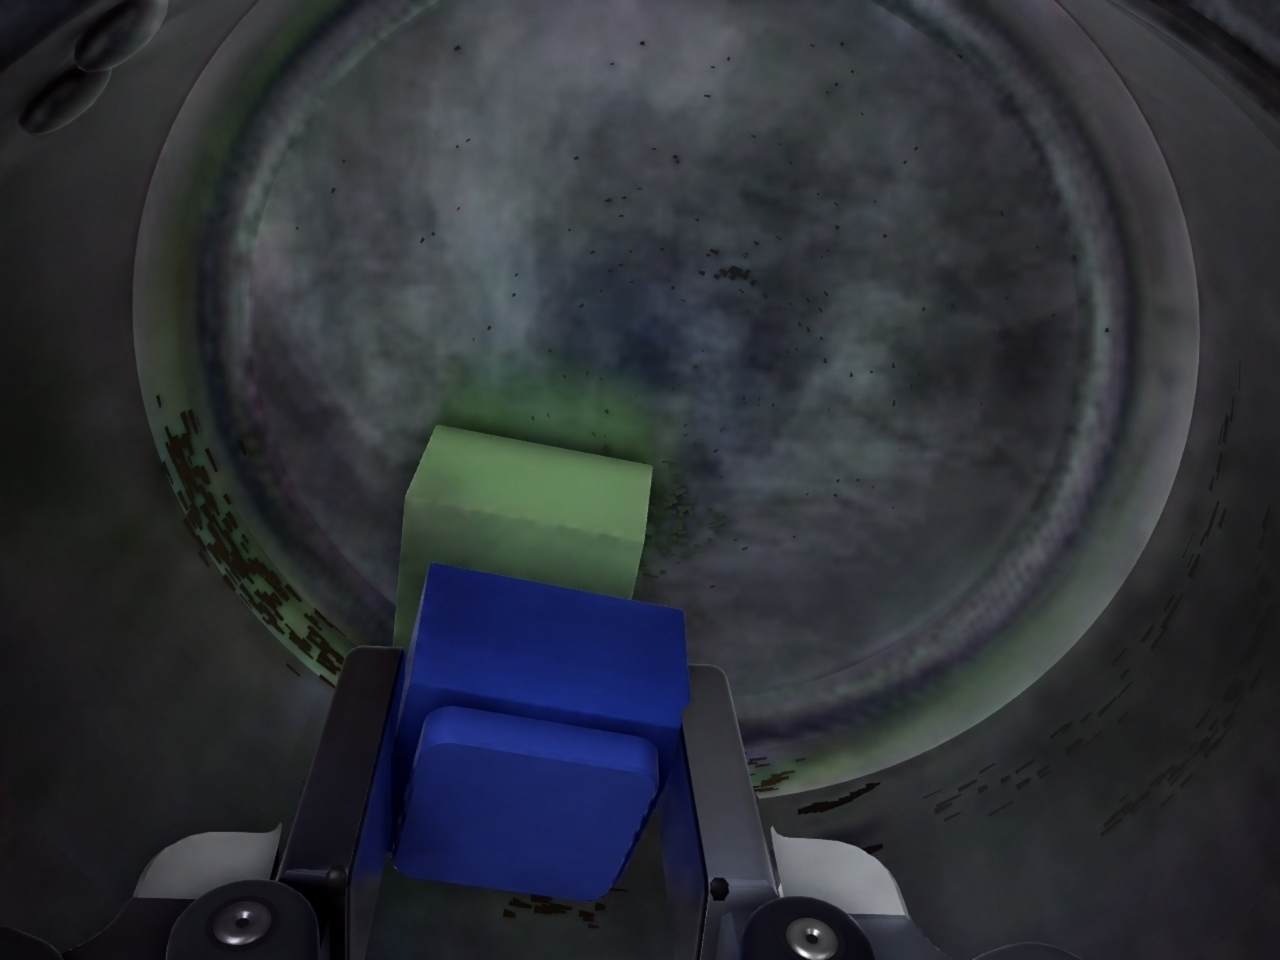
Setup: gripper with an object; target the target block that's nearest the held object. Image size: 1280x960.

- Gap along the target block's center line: 11.0 mm
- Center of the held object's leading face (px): (531, 670)
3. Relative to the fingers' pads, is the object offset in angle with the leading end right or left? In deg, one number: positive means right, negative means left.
1
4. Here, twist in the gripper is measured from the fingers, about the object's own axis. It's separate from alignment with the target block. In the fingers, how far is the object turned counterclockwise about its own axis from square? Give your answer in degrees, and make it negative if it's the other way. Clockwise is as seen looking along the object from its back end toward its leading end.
-10
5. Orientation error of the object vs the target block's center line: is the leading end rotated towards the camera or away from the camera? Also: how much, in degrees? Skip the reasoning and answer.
Towards, 6 deg
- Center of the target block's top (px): (510, 612)
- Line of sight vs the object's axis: 48 deg
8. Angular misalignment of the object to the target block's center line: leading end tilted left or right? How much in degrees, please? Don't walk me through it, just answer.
Left, 6 deg
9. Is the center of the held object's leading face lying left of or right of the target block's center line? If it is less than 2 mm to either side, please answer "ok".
Right
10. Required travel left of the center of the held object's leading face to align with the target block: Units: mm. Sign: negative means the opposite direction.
4.3
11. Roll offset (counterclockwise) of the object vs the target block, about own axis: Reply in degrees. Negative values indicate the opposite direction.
-6
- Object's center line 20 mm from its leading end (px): (522, 801)
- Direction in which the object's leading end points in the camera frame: [-0.02, -0.63, 0.78]
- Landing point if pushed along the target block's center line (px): (542, 617)
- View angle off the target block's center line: 39 deg
